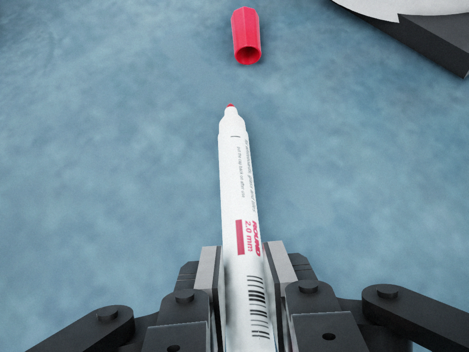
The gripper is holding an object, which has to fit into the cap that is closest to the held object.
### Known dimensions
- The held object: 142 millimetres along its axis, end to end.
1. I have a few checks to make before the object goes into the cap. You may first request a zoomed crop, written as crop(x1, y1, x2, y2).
crop(130, 0, 320, 190)
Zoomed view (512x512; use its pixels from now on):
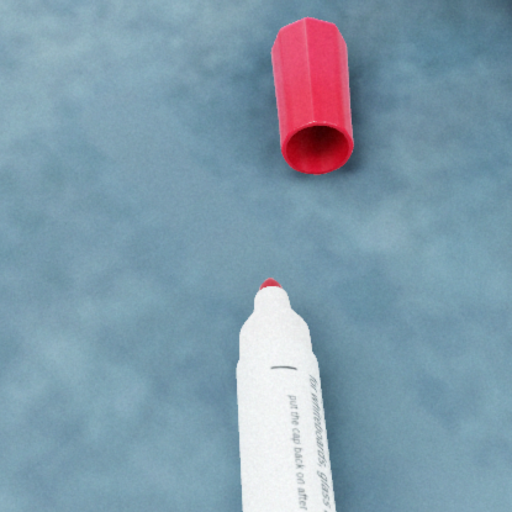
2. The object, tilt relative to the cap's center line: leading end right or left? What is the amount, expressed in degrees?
1° left
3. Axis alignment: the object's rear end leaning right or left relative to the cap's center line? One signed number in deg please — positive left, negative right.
-1
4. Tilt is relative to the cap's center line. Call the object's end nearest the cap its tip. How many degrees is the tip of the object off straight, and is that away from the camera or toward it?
14°, away from the camera
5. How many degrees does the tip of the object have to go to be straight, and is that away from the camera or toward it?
14°, toward the camera
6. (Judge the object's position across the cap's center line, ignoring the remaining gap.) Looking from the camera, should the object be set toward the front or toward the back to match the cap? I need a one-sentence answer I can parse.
It should be set toward the back.
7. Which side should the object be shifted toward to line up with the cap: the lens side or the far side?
the far side
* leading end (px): (269, 281)
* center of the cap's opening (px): (317, 149)
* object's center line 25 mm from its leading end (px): (277, 365)
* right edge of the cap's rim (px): (349, 146)
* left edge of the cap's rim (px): (285, 151)
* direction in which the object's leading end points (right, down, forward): [-0.06, -0.71, 0.70]
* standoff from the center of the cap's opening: 38.6 mm
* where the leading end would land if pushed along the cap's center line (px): (262, 137)
